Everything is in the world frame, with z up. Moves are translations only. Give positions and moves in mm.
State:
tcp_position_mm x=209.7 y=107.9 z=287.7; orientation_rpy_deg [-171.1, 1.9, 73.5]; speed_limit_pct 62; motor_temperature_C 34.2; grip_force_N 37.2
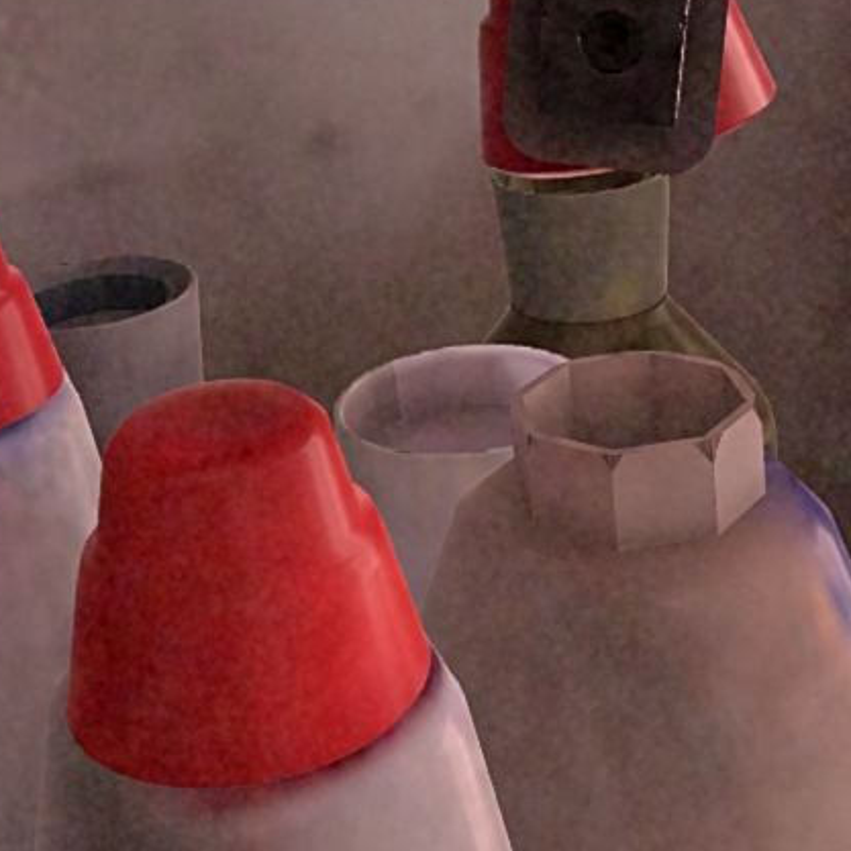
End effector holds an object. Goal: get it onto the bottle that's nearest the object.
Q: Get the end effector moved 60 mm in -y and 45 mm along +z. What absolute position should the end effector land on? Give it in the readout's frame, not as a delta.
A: x=209.7 y=47.9 z=332.7

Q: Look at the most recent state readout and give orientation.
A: [-171.1, 1.9, 73.5]

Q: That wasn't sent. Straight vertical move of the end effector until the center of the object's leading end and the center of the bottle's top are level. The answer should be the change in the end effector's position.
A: x=0.0 y=0.0 z=-28.1
